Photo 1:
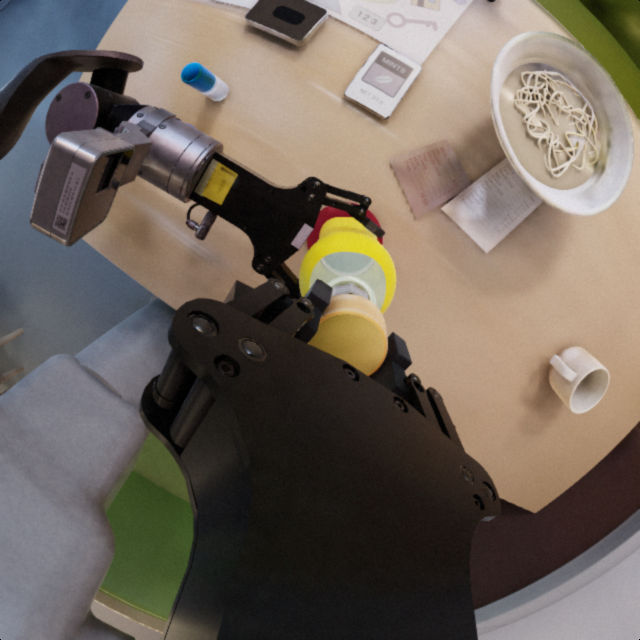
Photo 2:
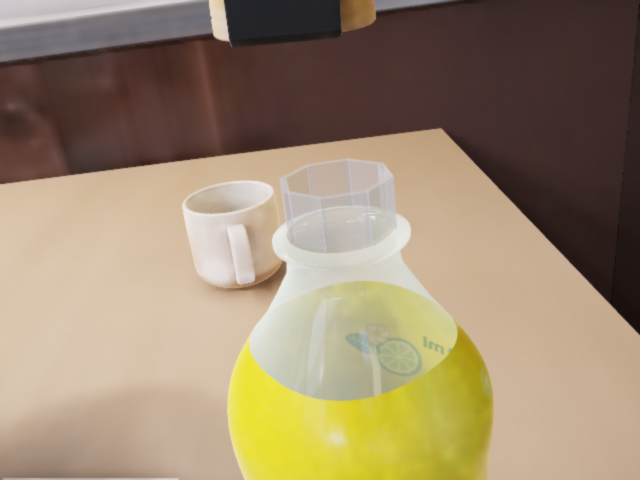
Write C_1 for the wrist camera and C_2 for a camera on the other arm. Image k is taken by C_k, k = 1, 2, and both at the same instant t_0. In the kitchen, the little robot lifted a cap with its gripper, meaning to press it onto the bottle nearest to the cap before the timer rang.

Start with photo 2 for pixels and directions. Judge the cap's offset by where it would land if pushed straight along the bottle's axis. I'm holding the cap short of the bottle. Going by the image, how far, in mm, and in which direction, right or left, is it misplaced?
5 mm, left
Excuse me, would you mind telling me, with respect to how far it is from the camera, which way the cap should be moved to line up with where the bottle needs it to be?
Farther from the camera
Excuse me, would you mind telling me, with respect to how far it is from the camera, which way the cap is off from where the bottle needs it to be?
Too near the camera
